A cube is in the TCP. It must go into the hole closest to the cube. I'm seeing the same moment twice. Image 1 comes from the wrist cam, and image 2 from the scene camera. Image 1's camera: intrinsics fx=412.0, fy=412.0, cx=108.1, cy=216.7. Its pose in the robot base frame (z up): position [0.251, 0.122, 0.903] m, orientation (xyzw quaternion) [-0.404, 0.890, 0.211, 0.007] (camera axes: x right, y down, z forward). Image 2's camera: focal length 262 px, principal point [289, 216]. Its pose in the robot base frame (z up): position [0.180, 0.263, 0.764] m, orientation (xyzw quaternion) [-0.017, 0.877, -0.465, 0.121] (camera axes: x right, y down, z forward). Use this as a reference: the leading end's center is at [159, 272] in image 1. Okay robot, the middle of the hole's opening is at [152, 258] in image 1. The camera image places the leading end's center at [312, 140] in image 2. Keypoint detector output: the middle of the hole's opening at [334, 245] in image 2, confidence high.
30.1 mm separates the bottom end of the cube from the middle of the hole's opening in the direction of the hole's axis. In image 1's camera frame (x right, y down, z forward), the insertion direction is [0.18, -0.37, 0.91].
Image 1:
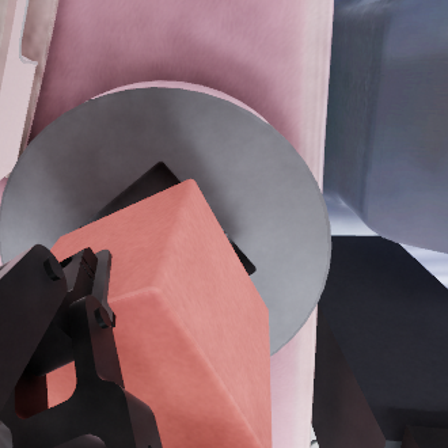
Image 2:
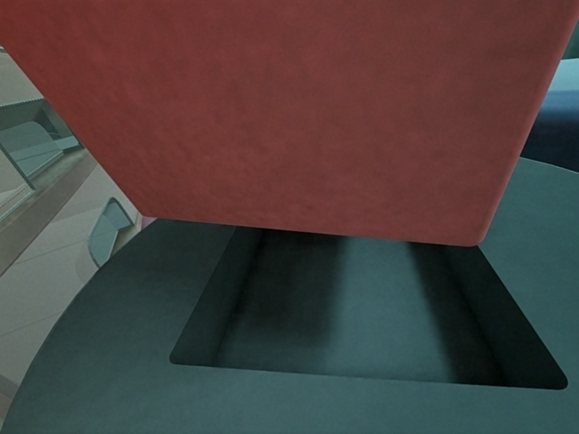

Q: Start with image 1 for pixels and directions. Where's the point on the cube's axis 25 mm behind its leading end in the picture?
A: [146, 308]

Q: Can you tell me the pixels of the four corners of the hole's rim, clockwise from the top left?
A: [54, 248], [160, 159], [258, 270], [144, 341]

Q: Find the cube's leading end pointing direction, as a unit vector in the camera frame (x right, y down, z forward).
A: [0.30, -0.47, 0.83]

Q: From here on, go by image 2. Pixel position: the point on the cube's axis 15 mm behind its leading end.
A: [302, 83]

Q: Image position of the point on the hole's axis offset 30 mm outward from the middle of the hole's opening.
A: [322, 152]

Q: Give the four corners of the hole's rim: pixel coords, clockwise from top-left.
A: [252, 195], [431, 176], [575, 390], [163, 367]

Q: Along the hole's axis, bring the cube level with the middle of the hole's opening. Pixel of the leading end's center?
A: [325, 226]

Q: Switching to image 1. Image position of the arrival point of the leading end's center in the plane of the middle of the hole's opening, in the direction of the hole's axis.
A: [163, 243]

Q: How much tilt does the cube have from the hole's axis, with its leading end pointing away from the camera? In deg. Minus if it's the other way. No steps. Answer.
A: -7.6

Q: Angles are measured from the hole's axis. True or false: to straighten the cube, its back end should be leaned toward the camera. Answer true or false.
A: true

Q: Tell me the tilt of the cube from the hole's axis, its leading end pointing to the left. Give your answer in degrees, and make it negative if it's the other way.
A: -6.3

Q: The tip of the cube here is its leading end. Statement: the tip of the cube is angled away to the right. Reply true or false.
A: true

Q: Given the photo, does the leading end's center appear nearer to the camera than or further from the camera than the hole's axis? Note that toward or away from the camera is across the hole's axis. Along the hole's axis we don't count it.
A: Nearer

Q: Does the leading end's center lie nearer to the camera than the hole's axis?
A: Yes

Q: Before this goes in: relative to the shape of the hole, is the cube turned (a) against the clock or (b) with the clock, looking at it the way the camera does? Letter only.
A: b

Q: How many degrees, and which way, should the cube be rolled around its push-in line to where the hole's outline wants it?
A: 11.5° counterclockwise.
